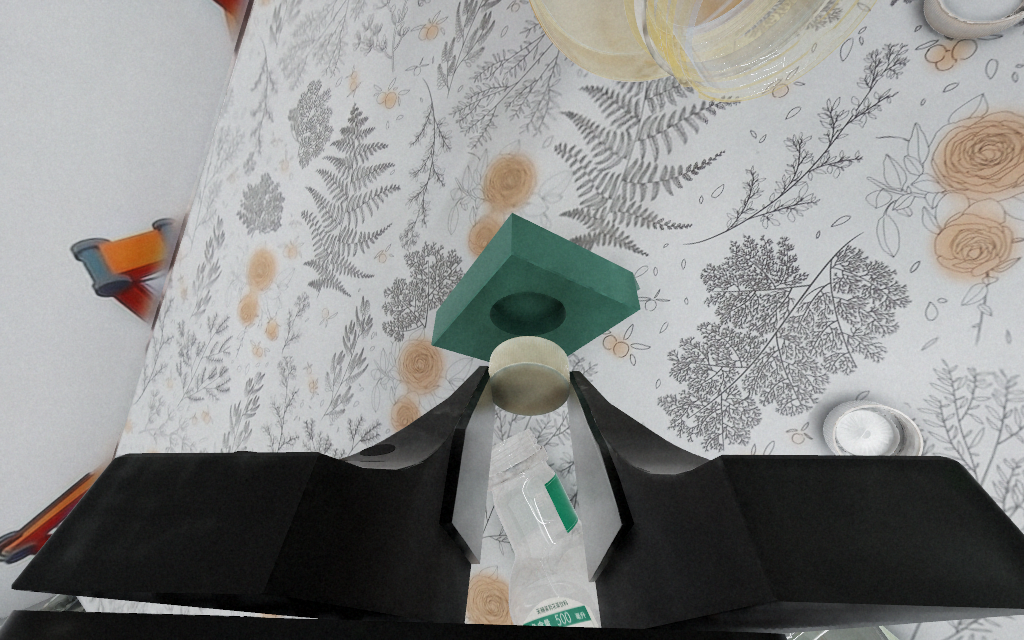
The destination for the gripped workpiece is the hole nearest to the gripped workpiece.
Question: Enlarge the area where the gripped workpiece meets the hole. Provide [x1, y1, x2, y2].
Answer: [410, 270, 610, 470]
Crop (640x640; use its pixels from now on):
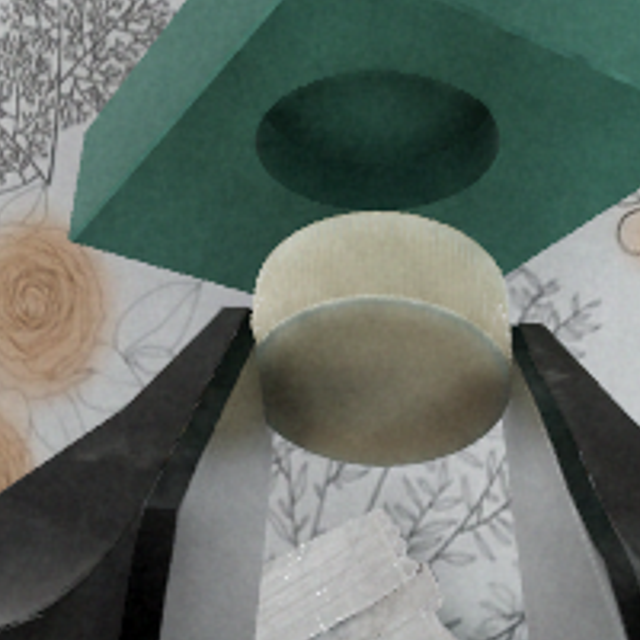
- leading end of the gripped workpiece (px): [380, 302]
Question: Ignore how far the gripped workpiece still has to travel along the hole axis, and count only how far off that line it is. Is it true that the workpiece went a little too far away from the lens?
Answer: Yes
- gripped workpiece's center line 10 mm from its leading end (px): [379, 367]
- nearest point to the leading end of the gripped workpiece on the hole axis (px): [378, 286]
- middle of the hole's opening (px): [377, 146]
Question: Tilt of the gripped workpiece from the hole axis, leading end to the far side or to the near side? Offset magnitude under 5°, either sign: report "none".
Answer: far side
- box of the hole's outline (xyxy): [255, 71, 499, 210]
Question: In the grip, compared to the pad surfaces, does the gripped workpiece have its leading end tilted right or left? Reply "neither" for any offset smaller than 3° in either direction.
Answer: neither
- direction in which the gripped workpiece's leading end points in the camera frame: [0.05, -0.65, 0.76]
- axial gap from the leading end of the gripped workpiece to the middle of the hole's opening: 20 mm
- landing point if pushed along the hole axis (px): [379, 164]
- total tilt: 16°
